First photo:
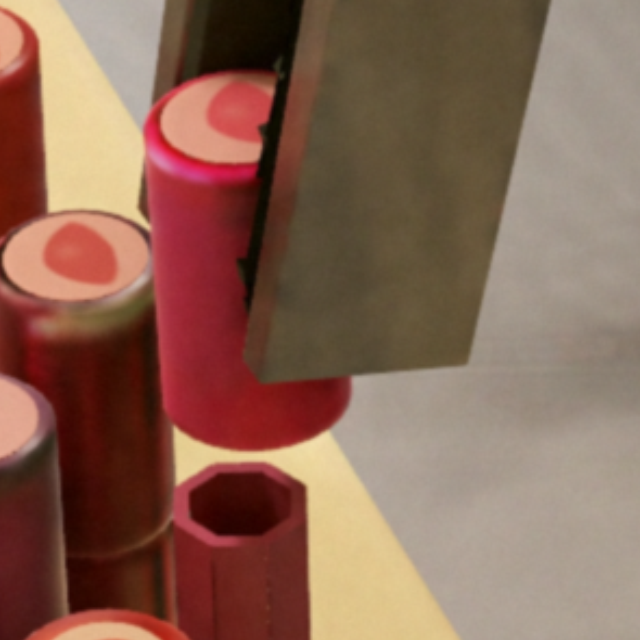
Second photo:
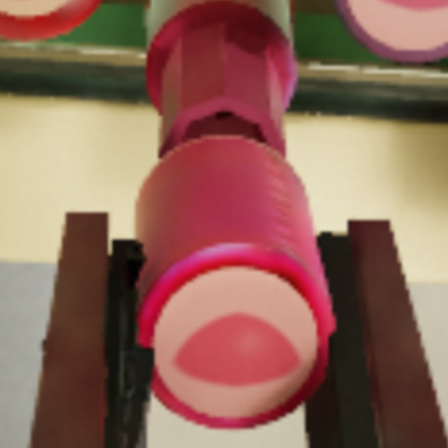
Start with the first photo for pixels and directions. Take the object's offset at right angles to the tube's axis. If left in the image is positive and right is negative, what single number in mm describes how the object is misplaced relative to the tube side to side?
-2.0 mm
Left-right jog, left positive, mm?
2.0 mm
